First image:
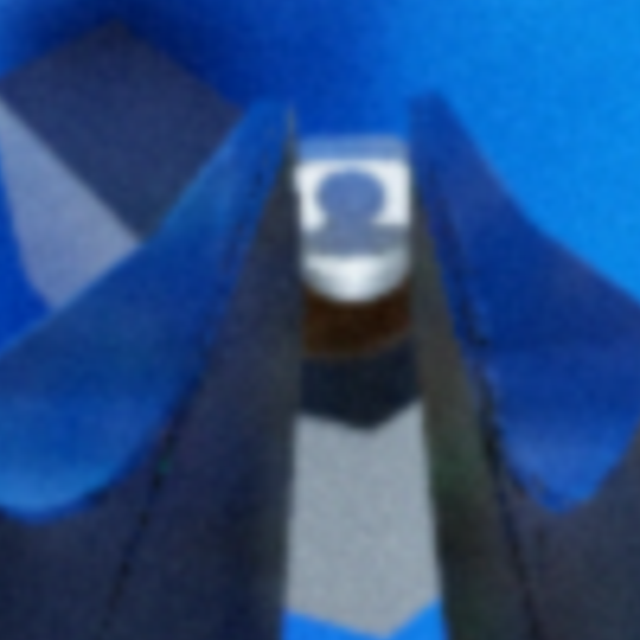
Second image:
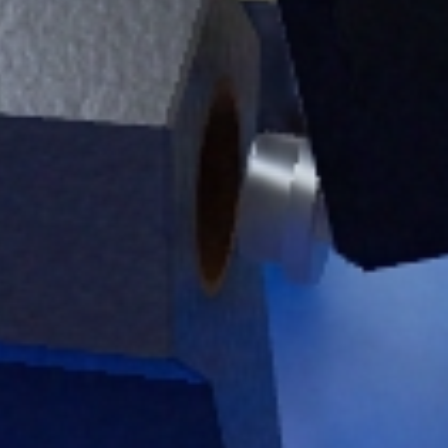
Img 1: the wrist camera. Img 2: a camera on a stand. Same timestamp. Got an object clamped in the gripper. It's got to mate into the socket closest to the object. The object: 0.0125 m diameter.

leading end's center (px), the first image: [354, 266]
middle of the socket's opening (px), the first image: [338, 291]
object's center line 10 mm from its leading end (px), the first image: [350, 180]
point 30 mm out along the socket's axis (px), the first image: [320, 35]
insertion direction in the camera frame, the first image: [0.06, 0.78, 0.62]
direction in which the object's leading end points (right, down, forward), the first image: [0.05, 0.83, 0.55]
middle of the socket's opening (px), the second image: [219, 187]
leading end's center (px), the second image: [251, 194]
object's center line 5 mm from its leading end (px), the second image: [312, 205]
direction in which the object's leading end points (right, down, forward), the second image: [-0.97, -0.20, 0.14]
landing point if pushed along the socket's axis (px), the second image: [214, 191]
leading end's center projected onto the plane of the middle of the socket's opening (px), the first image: [356, 289]

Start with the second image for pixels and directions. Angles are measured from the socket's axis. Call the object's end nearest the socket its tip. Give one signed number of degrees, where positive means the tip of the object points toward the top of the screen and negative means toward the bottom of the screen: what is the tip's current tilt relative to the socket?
5

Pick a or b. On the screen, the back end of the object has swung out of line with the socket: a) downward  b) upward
a

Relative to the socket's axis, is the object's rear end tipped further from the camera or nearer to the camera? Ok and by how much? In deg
0 degrees
